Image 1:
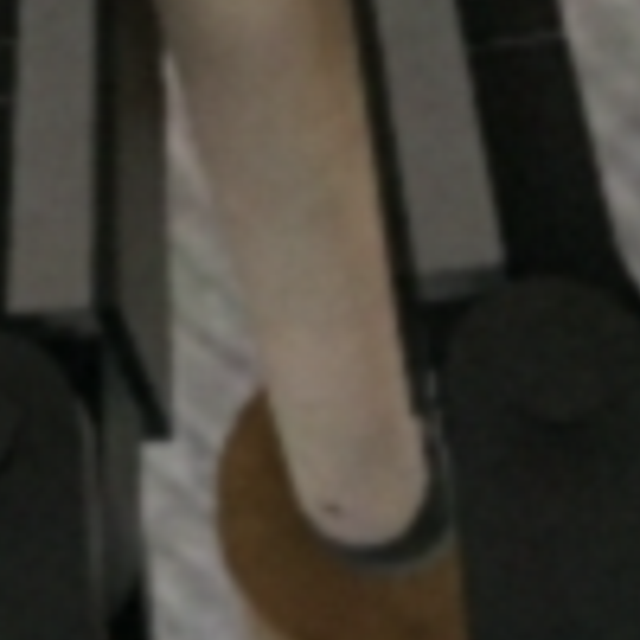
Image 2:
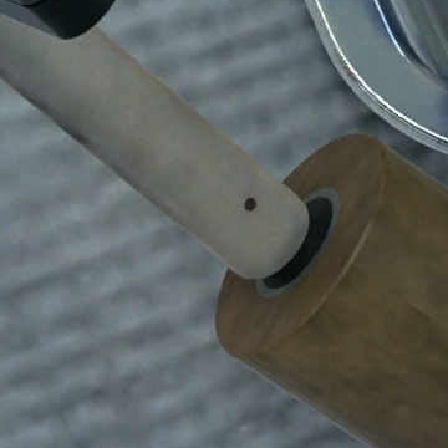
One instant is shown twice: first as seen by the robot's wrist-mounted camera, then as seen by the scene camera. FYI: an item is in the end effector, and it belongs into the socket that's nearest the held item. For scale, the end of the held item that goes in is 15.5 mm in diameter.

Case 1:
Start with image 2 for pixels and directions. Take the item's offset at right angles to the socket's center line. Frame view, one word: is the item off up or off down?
down
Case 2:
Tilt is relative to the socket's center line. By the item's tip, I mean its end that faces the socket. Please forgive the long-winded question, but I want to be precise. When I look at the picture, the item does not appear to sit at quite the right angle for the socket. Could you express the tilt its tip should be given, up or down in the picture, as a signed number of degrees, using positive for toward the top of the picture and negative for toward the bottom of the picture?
+5°
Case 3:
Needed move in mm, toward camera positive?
-1.7 mm
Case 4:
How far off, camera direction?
1.7 mm too close to the camera.
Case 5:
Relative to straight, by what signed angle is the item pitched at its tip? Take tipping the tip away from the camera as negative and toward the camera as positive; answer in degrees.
-7°
